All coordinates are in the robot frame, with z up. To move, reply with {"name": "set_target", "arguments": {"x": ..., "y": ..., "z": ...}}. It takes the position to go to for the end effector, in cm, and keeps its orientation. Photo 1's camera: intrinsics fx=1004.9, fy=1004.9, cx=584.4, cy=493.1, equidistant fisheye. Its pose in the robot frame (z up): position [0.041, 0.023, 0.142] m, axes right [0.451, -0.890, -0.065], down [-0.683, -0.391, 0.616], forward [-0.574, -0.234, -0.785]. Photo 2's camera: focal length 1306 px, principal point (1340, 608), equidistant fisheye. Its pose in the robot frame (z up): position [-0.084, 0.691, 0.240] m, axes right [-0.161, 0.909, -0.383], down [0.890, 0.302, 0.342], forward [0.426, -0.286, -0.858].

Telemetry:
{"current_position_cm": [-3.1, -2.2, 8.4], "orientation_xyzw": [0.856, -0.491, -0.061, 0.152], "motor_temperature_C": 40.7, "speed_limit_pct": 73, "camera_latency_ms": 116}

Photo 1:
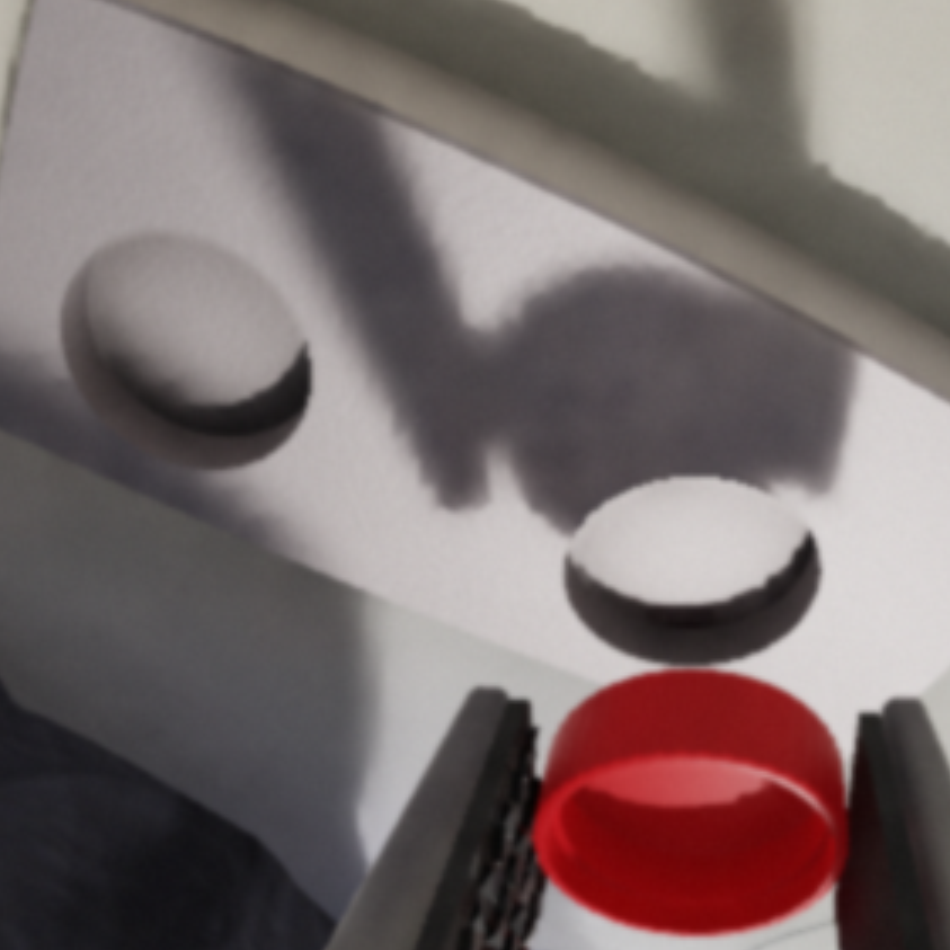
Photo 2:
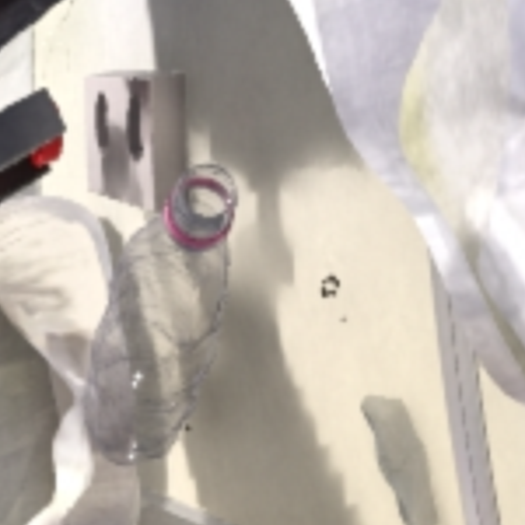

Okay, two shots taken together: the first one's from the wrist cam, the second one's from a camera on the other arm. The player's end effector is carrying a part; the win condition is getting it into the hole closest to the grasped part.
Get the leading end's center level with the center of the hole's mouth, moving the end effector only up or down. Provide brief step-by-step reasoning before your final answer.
Now at [-3.1, -2.2, 8.4]
Move by [0.0, 0.0, -2.6]
x: -3.1 + 0.0 = -3.1
y: -2.2 + 0.0 = -2.2
z: 8.4 - 2.6 = 5.8
Answer: {"name": "set_target", "arguments": {"x": -3.1, "y": -2.2, "z": 5.8}}
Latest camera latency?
116 ms
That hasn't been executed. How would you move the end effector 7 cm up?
{"name": "set_target", "arguments": {"x": -3.1, "y": -2.2, "z": 15.4}}
